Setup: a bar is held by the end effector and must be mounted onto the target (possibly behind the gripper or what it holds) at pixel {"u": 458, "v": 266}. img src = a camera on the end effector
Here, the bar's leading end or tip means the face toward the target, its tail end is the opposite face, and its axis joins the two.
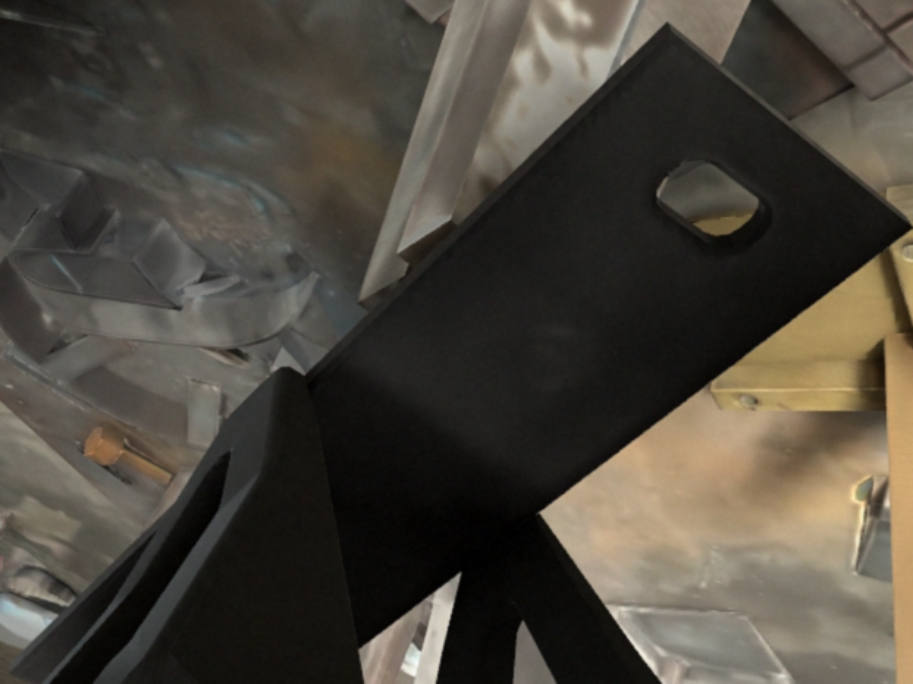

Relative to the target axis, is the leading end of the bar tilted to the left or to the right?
left

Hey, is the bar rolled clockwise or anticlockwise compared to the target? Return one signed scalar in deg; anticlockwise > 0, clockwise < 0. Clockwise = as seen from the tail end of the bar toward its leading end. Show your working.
Across its leading end, its midline runs from (262, 405) to (489, 532)
Matched to the target, that would run from (261, 406) to (489, 531)
So it's rolled about 0°
Final answer: 0

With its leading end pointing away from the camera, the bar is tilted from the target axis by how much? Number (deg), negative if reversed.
21

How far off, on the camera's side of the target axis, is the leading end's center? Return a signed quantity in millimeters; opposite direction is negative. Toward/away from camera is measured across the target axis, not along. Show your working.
Leading end at (382, 472), target at (458, 266)
Gap along the axis ≈ 38.7 mm
Pushed straight on, it lands at (460, 278)
Its miss has a component of 10.0 px further from the camera
Scale that way ≈ 3.46 px/mm
Offset = 10.0 / 3.46 = 2.9 mm
Final answer: -2.9

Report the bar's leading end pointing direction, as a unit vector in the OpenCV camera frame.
[-0.02, -0.63, 0.78]

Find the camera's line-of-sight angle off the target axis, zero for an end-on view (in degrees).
54

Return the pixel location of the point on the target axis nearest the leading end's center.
(378, 462)
